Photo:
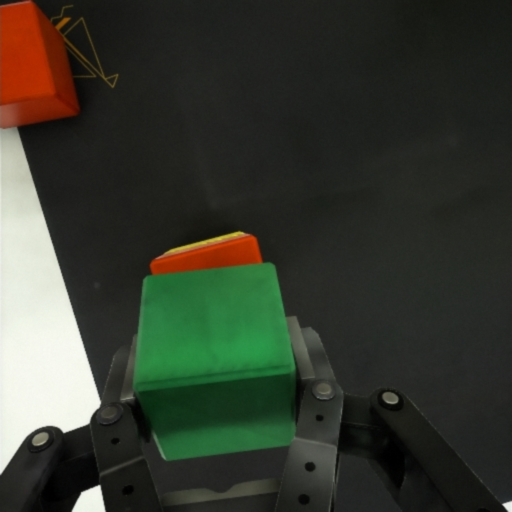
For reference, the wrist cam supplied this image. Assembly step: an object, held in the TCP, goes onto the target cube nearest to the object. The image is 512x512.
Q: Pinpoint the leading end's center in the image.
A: (216, 309)

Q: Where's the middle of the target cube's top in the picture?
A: (216, 300)

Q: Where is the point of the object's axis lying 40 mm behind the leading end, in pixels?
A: (220, 394)

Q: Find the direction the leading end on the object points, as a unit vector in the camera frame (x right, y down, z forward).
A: [-0.10, -0.66, 0.74]

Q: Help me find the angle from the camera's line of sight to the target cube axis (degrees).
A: 9°

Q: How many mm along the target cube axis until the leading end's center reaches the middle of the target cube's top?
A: Unclear when looking along the axis: roughly 16 to 38 mm. A look from the side would settle it.

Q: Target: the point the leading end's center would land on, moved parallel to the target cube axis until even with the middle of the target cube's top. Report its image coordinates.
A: (216, 301)

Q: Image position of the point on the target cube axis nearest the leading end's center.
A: (216, 308)

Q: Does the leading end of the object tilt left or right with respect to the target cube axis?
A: Left

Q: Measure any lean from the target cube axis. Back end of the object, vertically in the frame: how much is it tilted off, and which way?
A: 37°, down

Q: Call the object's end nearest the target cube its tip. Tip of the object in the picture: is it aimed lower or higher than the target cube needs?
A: higher

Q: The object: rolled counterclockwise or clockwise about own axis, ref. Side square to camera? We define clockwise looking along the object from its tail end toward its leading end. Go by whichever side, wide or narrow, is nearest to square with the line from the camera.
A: Counterclockwise

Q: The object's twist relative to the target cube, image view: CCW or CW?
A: CW

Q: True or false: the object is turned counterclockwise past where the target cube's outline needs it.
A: False
